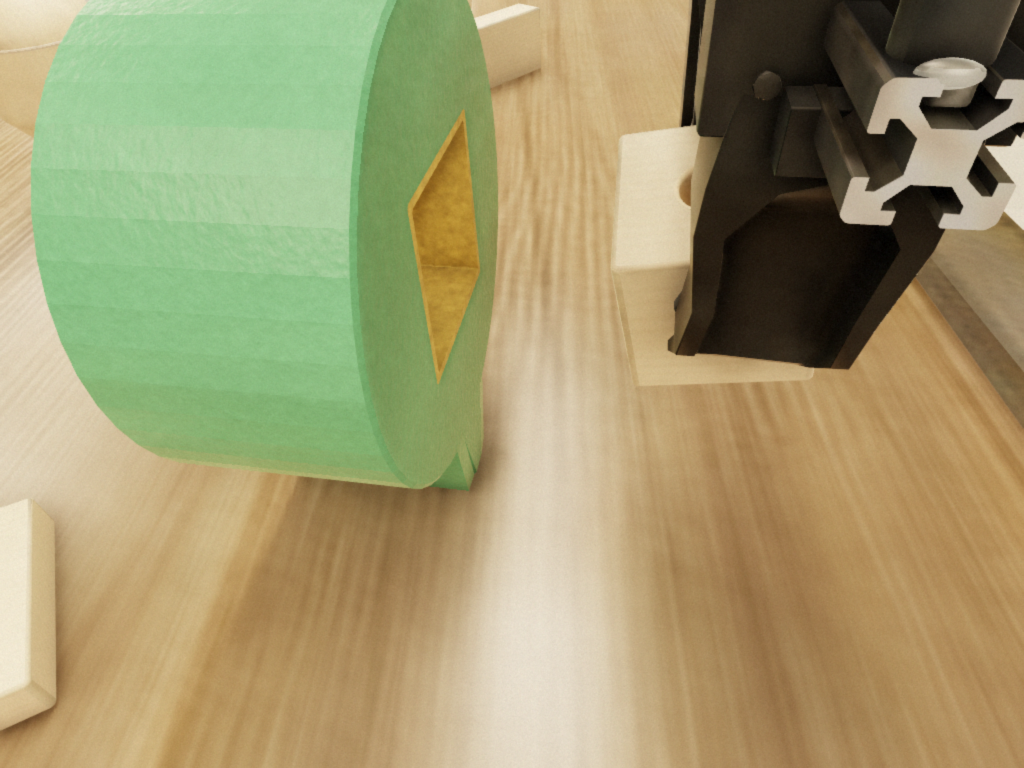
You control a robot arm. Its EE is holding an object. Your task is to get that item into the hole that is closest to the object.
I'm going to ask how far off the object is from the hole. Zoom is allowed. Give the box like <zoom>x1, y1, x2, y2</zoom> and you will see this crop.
<zoom>290, 60, 780, 550</zoom>
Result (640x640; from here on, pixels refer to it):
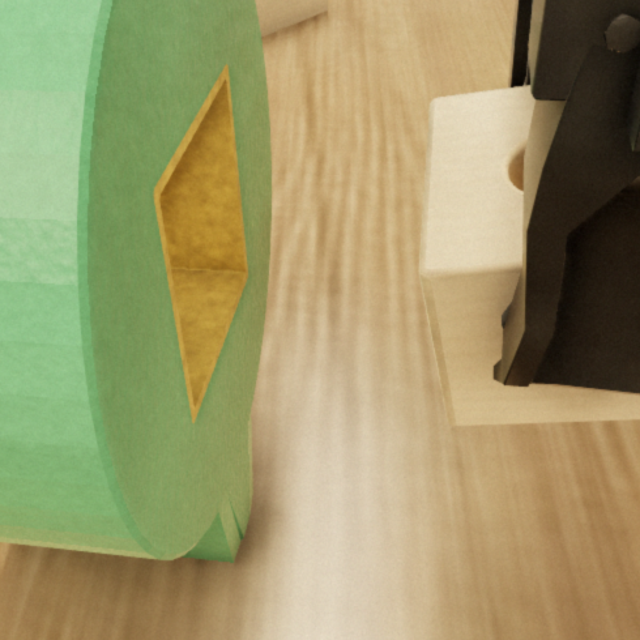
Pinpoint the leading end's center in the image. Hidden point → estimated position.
(437, 266)
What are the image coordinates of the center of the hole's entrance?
(210, 242)
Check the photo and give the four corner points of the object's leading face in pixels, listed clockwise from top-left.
(427, 96), (451, 260), (446, 428), (417, 275)
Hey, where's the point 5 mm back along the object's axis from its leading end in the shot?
(476, 263)
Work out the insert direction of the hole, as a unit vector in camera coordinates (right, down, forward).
[-0.98, -0.08, 0.16]
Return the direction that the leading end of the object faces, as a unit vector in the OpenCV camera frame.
[-0.96, 0.04, 0.27]
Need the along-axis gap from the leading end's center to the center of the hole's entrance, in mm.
30 mm
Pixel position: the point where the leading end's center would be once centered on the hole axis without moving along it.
(438, 253)
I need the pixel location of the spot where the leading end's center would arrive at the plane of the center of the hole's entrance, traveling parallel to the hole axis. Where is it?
(214, 255)
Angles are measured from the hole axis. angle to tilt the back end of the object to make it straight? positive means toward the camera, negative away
-5°
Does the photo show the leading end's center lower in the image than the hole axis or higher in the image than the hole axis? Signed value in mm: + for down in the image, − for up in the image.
2
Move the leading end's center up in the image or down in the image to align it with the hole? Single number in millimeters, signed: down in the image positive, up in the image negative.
-2
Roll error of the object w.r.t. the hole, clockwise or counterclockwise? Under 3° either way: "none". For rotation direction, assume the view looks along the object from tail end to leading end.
Counterclockwise
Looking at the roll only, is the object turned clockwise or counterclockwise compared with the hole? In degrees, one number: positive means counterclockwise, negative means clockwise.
13
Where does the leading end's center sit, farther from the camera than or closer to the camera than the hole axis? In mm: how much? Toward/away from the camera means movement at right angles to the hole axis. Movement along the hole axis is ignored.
Farther, 2 mm
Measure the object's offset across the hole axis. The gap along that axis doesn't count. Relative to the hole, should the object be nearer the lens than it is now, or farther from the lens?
Nearer
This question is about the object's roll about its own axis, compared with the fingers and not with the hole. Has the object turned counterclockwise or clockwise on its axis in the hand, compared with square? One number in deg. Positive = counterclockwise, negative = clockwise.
14
